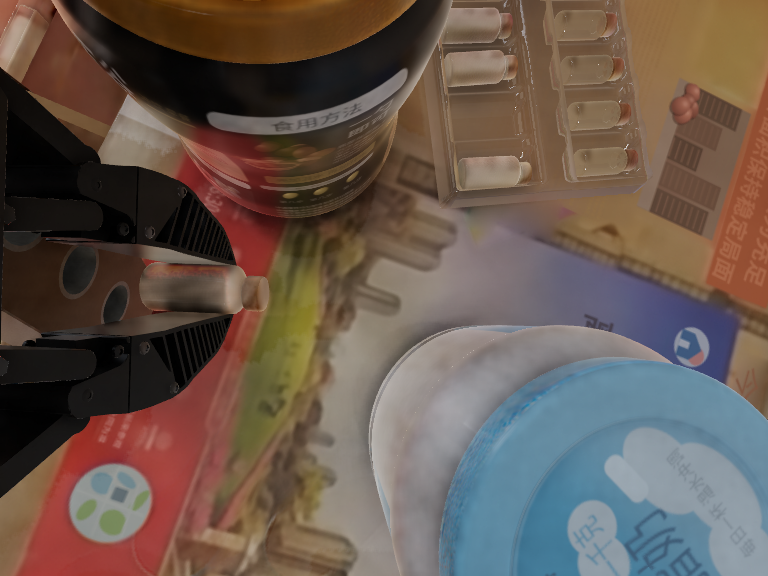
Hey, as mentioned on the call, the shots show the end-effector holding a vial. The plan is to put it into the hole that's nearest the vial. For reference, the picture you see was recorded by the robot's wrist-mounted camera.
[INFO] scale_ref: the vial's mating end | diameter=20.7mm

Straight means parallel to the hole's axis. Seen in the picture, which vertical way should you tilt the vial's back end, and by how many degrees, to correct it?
Down, 10°
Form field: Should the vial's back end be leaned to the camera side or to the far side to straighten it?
The back end should be leaned 12° to the far side.
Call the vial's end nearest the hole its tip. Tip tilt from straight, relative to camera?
12° away from the camera.
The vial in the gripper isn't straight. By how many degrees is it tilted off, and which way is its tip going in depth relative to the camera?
12°, tip away from the camera
